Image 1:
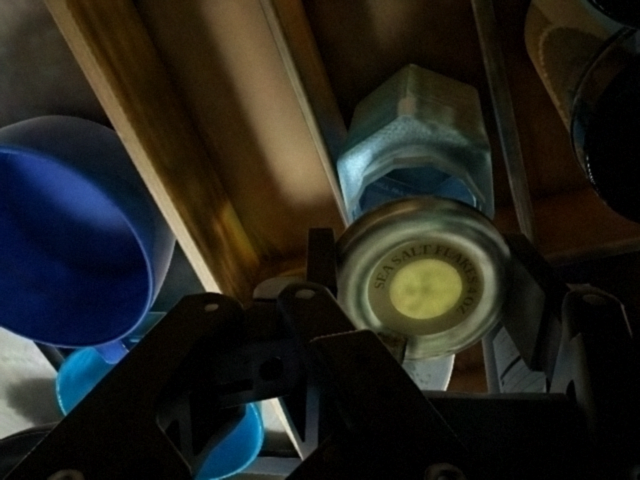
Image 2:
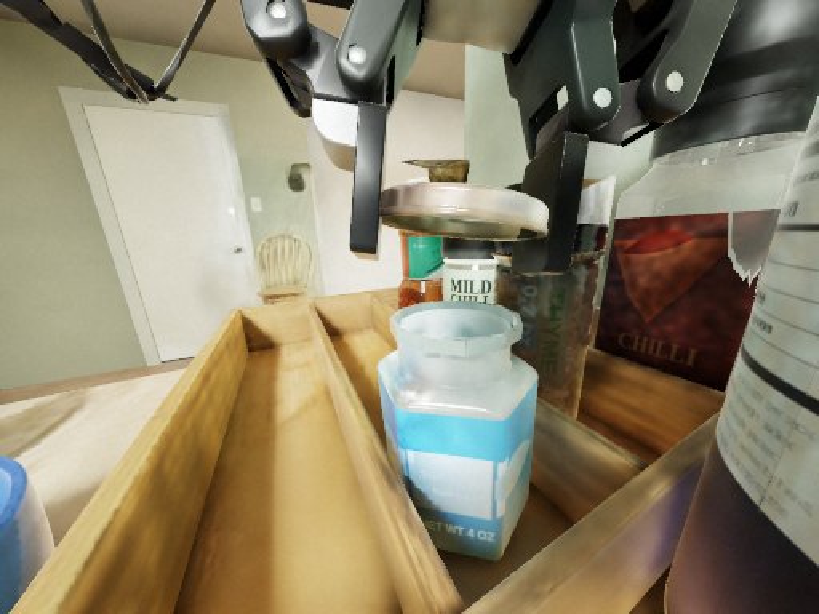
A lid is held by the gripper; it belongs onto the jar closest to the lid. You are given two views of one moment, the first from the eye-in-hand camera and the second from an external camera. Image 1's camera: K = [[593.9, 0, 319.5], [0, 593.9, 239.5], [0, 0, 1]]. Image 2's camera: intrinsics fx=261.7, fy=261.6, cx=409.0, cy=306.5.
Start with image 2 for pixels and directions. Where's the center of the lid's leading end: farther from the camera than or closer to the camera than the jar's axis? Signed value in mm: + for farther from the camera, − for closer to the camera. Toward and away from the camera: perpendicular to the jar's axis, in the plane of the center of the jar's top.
0.0
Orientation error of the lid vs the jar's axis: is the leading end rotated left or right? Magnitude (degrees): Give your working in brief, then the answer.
Leading end at (455, 230)
10 mm back along its center line: (460, 196)
If it were straight, that would be at (455, 195)
The difference has a component of 4.7 px right
At about 3.42 px/mm, that's 4.7 / 3.42 = 1.4 mm
Its tail end leans asin(1.4 / 10) = 8° that way, so its leading end points left
Answer: Left, 8 degrees
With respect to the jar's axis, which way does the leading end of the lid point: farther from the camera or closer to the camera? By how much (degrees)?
Closer, 6 degrees
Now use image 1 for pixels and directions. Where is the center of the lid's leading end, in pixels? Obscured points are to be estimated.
(417, 277)
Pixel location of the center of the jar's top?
(416, 223)
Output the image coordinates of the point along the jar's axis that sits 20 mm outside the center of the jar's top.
(415, 261)
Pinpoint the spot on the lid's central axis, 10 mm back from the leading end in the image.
(423, 299)
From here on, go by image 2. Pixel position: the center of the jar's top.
(453, 315)
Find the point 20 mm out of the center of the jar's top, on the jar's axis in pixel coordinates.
(453, 255)
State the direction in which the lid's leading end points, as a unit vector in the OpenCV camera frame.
[-0.11, 0.98, 0.18]
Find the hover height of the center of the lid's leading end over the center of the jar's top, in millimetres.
27.4 mm
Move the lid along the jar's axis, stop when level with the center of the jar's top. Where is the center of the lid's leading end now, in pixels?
(455, 315)
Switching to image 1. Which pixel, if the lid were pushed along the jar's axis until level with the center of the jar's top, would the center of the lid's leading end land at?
(417, 224)
